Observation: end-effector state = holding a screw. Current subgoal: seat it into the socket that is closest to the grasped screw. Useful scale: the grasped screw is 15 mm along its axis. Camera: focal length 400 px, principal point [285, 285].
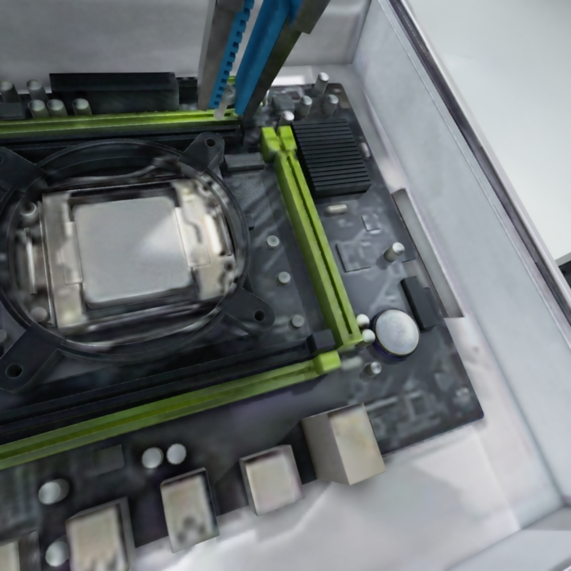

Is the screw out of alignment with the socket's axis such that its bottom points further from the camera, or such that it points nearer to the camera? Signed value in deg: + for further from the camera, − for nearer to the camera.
5
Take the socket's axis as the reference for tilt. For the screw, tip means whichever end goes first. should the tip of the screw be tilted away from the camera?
no
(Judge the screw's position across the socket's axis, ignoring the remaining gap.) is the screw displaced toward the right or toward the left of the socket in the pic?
toward the right
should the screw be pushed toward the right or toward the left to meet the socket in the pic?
toward the left
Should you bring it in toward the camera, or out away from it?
In toward the camera
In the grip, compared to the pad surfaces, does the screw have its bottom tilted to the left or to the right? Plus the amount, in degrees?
0 degrees
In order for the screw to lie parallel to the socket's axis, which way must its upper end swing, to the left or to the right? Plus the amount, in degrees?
8 degrees left
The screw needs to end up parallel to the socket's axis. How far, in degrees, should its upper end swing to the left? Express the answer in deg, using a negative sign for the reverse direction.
8
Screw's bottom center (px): [218, 116]
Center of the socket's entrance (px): [210, 142]
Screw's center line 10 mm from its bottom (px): [223, 99]
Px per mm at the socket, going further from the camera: 1.9
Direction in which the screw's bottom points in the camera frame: [-0.36, 0.27, 0.89]
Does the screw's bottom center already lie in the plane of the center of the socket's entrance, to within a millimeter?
No
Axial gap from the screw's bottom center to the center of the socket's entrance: 12.7 mm
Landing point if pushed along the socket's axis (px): [215, 138]
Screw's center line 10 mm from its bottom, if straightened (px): [220, 96]
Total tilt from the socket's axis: 9 degrees
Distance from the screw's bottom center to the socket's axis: 3.2 mm
